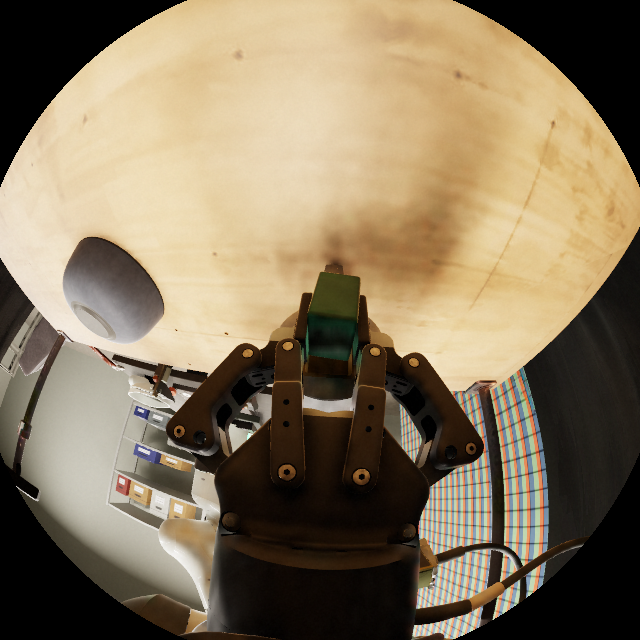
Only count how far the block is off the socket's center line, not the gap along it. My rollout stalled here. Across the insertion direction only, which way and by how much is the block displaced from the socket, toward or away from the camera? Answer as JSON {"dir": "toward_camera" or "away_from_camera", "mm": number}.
{"dir": "away_from_camera", "mm": 6}

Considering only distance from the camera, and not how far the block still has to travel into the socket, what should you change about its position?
Move it closer to the camera

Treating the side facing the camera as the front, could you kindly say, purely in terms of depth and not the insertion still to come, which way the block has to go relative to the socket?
Toward the front

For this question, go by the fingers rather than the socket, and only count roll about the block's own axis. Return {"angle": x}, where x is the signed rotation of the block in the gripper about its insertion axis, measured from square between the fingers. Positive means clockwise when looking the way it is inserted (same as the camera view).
{"angle": 6}

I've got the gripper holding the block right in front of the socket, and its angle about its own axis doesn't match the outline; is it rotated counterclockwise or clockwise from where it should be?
It's rotated 6° clockwise from where it should be.

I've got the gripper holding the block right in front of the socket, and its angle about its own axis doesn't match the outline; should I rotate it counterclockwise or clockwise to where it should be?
Rotate it 6° counterclockwise.

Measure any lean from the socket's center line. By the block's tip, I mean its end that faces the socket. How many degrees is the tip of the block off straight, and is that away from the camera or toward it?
5°, toward the camera

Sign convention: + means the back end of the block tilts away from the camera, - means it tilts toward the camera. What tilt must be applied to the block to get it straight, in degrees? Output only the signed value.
-5
